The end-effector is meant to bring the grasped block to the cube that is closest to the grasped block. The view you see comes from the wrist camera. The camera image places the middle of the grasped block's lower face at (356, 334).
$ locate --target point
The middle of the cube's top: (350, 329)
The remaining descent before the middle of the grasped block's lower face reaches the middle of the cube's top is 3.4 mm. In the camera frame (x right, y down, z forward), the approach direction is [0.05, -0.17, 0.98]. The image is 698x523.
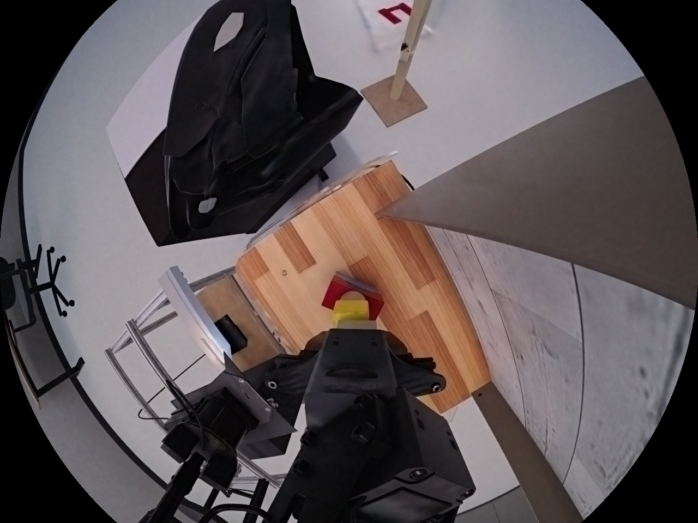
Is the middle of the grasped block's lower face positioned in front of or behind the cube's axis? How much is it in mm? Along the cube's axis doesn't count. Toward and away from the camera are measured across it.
Behind, 3 mm

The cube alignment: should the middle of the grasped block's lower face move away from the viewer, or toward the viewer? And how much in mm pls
Toward, 3 mm

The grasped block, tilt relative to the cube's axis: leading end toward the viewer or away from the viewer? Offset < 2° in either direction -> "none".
Toward

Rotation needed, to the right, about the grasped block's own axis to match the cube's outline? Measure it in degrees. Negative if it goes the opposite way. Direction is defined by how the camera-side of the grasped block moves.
0

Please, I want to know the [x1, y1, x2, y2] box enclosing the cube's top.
[333, 311, 368, 345]

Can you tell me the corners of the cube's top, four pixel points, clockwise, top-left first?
(333, 311), (368, 312), (367, 345), (333, 344)

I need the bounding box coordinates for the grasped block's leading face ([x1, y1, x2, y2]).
[337, 319, 376, 348]

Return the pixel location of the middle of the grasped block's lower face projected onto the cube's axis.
(350, 331)

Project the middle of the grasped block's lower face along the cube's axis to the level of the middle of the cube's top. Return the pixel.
(356, 333)

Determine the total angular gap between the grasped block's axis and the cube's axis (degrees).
11°
